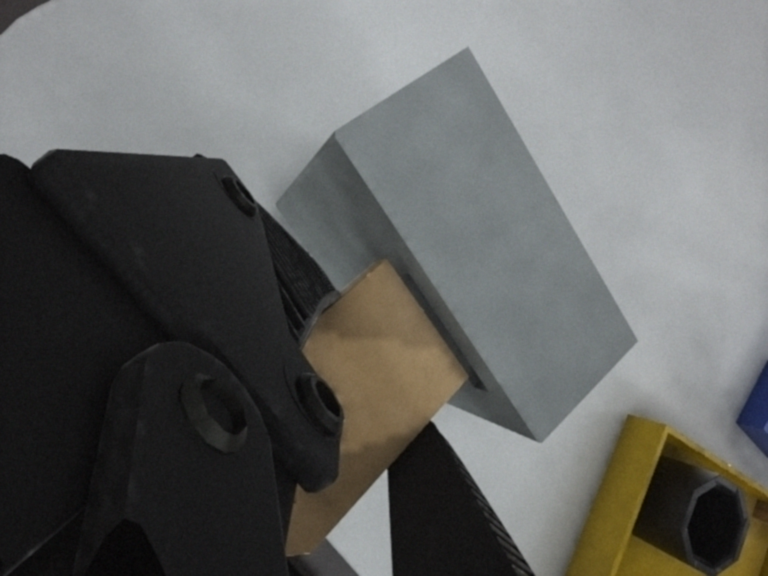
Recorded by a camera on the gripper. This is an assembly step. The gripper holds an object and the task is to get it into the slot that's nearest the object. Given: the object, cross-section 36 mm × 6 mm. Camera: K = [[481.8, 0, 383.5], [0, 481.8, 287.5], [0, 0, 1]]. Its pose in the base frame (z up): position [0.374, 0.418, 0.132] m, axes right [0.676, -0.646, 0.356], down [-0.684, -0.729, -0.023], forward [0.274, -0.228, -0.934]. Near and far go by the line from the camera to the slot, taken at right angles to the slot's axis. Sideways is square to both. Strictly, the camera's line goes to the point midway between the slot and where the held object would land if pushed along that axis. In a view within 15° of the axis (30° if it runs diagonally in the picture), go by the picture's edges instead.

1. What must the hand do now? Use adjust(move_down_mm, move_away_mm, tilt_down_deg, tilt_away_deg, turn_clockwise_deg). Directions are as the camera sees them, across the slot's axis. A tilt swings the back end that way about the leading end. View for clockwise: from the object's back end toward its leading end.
adjust(5.9, 6.2, -4, 6, -2)

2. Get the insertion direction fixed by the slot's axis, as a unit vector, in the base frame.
[0.99, -0.12, 0.00]

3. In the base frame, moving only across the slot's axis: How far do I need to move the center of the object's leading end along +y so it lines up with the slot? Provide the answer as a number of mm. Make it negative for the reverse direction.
-7.5

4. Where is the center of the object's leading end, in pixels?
(423,319)

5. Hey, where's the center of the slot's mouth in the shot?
(443,333)

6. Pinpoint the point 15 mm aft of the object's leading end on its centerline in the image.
(380,361)

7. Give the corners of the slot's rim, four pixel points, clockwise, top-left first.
(397,274), (409,273), (489,392), (473,387)

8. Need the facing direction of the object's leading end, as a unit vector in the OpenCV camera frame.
[0.68, -0.61, 0.41]

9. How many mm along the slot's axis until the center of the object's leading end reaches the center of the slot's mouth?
3.7 mm

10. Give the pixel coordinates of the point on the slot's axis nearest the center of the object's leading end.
(432,342)

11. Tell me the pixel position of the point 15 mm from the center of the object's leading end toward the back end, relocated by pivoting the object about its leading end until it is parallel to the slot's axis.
(376,359)

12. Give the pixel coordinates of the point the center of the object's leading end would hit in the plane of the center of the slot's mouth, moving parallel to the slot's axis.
(434,310)

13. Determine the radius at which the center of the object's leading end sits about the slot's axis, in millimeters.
8.5
